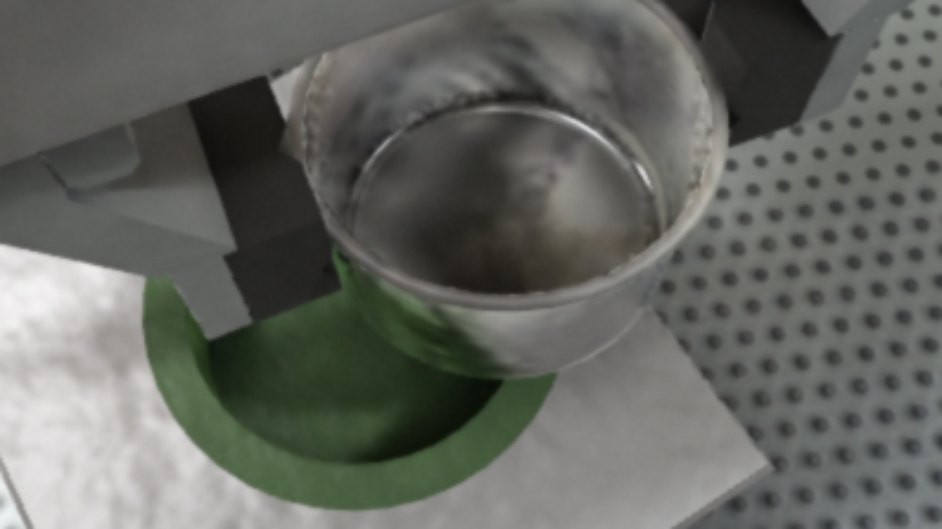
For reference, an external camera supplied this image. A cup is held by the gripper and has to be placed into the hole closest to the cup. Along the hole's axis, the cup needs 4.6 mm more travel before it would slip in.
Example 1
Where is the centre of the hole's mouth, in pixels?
[354, 293]

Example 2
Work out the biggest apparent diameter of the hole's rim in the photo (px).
341

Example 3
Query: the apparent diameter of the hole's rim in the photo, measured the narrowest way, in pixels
319

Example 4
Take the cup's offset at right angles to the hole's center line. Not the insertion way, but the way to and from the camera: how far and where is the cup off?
6.7 mm too far from the camera

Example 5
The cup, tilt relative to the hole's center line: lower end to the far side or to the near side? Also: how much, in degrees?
5° to the near side

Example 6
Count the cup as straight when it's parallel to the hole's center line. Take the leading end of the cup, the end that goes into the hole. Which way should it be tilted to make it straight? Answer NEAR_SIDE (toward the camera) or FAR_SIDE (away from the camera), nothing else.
FAR_SIDE

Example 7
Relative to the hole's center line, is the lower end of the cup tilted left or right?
Right

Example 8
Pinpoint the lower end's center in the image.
[497, 230]

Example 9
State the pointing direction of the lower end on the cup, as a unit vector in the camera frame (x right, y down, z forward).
[0.09, 0.46, 0.88]

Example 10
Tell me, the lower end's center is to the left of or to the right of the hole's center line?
Right

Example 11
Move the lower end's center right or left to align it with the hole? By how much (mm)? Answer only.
16.9 mm left

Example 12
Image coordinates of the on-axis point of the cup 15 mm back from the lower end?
[500, 160]

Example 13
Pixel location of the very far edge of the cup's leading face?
[495, 97]

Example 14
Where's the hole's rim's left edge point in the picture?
[185, 289]
